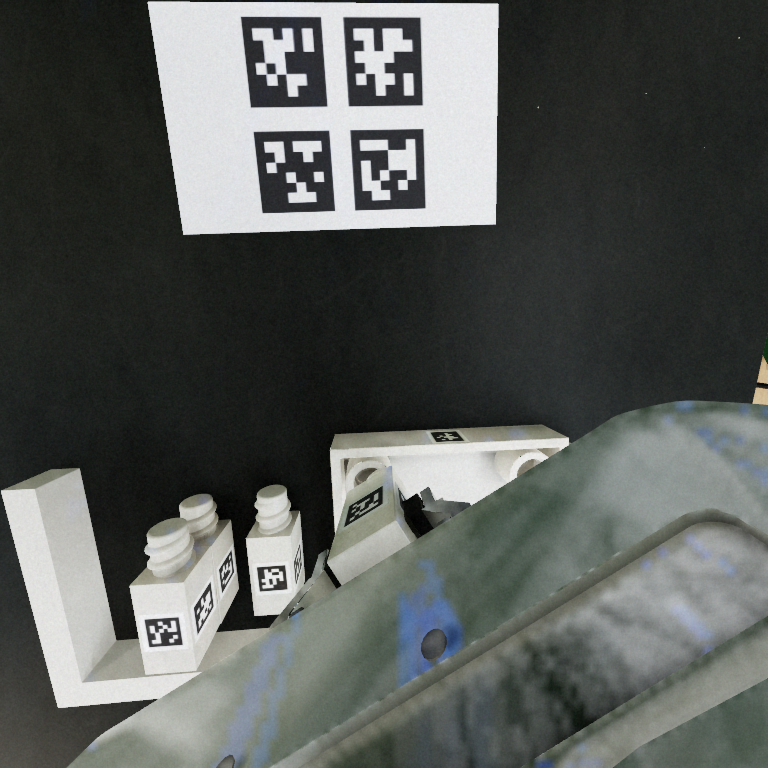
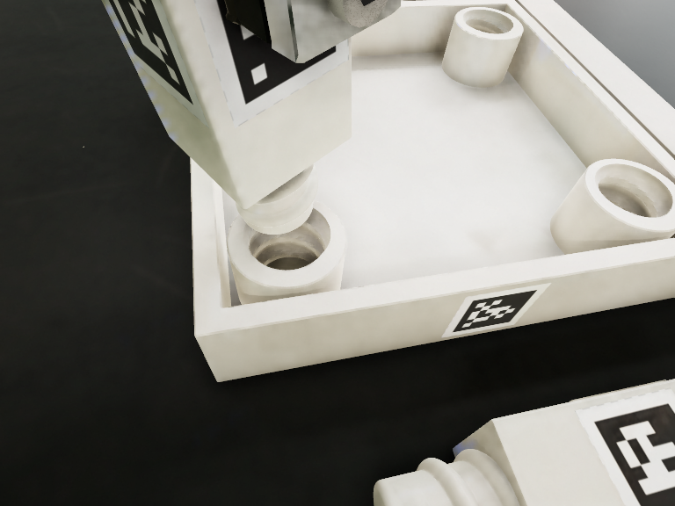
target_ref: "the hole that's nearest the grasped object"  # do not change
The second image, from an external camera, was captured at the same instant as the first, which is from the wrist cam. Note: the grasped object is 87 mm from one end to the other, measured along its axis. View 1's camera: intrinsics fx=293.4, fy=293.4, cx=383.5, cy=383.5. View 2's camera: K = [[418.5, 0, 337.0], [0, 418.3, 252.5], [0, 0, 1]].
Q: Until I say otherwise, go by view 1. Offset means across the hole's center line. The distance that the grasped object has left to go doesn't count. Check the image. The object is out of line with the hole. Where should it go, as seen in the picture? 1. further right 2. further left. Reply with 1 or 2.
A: 2
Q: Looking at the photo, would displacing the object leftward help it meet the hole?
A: Yes
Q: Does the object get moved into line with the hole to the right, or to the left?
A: left
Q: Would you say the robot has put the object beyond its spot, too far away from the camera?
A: No
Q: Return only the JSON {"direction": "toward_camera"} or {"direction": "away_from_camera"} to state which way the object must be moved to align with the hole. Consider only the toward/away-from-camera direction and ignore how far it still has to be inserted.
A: {"direction": "away_from_camera"}
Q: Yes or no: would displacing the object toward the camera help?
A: No
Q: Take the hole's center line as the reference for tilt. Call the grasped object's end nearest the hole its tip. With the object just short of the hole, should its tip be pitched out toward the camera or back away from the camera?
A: Out toward the camera
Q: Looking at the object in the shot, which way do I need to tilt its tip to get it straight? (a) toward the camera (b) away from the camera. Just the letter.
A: a
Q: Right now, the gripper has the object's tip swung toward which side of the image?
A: Right
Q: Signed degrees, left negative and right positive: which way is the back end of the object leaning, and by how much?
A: -2.9°
